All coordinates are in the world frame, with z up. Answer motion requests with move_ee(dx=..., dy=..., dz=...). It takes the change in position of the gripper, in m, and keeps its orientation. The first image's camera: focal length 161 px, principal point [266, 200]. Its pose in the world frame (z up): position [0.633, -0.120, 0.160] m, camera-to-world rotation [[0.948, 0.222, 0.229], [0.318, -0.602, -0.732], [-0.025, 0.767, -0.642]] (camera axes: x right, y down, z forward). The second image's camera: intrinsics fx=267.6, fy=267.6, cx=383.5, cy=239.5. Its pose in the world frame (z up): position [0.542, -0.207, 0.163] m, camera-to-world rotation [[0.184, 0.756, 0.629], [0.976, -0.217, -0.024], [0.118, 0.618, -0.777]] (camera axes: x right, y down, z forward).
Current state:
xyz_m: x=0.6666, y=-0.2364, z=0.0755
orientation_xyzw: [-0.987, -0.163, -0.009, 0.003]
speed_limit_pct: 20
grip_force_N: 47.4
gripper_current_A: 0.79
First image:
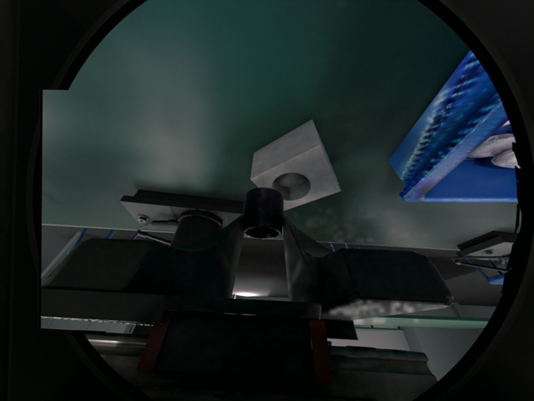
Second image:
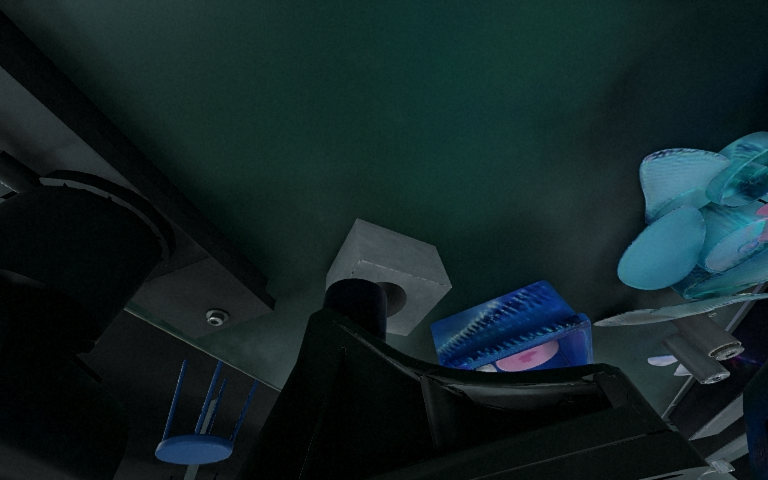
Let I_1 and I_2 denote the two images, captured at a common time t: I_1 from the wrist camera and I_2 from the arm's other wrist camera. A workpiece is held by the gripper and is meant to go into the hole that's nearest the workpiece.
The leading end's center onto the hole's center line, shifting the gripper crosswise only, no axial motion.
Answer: move_ee(dx=0.0246, dy=0.0102, dz=0.0000)
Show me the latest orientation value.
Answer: [-0.987, -0.163, -0.009, 0.003]
